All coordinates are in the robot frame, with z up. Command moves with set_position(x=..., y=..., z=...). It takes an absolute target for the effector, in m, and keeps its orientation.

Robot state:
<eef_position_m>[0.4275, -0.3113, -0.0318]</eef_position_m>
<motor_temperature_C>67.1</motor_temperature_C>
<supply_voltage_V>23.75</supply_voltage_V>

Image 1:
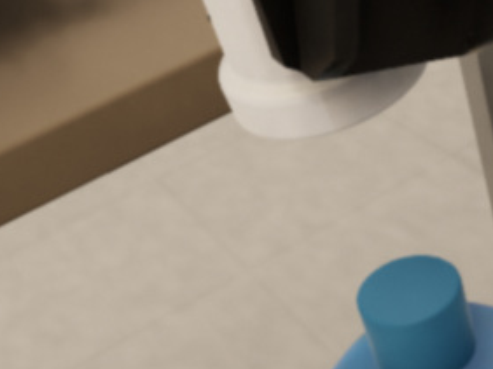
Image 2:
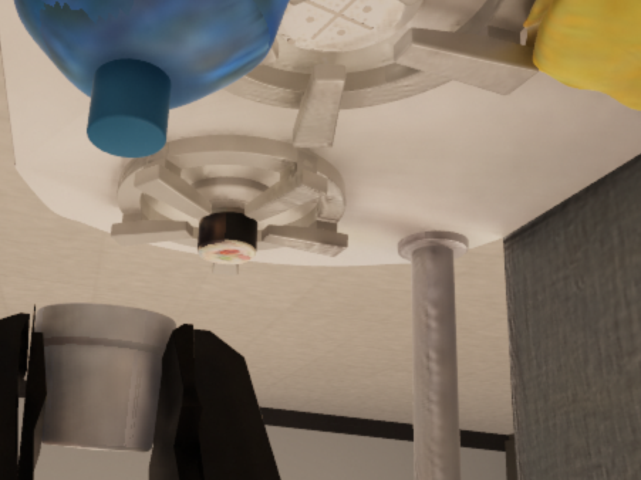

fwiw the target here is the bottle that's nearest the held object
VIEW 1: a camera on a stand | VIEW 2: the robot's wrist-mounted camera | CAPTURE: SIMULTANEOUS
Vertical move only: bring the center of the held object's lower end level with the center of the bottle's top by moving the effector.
set_position(x=0.4275, y=-0.3113, z=-0.0672)
